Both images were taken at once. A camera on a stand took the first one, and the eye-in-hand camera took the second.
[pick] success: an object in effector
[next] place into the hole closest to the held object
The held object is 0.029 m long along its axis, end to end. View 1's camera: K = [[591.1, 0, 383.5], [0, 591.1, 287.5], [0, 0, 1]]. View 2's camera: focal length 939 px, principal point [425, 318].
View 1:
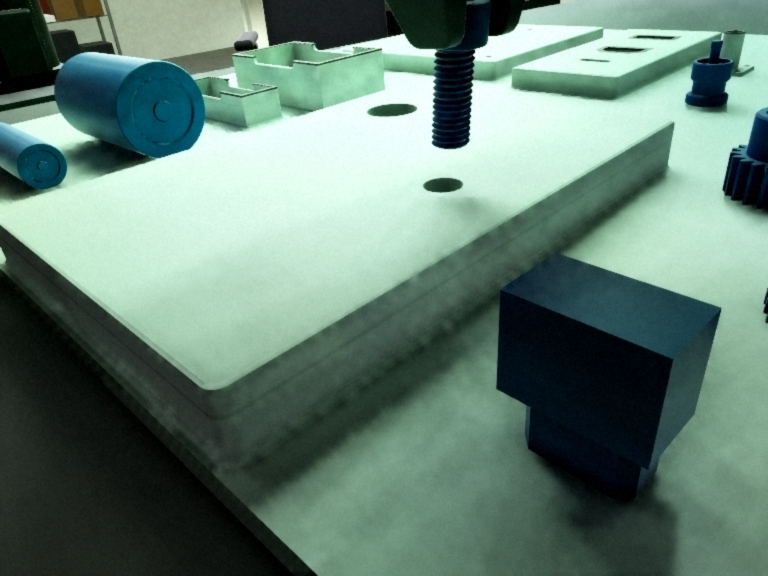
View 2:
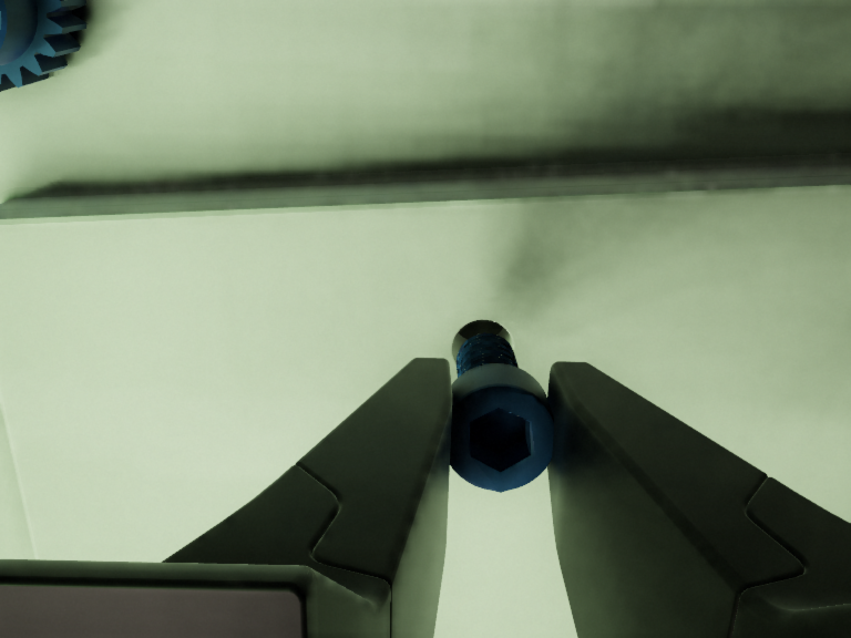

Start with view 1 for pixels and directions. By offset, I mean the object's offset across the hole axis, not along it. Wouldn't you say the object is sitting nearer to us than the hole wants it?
Yes
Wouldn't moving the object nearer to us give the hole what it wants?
No
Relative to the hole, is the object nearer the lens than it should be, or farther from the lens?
Nearer
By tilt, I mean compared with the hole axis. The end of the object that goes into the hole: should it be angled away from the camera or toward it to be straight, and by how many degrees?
Toward the camera, 3°
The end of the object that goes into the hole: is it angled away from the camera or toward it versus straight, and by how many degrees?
Away from the camera, 3°
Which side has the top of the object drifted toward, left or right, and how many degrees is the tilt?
Right, 4°
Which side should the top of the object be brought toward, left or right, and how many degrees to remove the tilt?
Left, 4°
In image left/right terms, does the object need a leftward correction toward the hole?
Yes
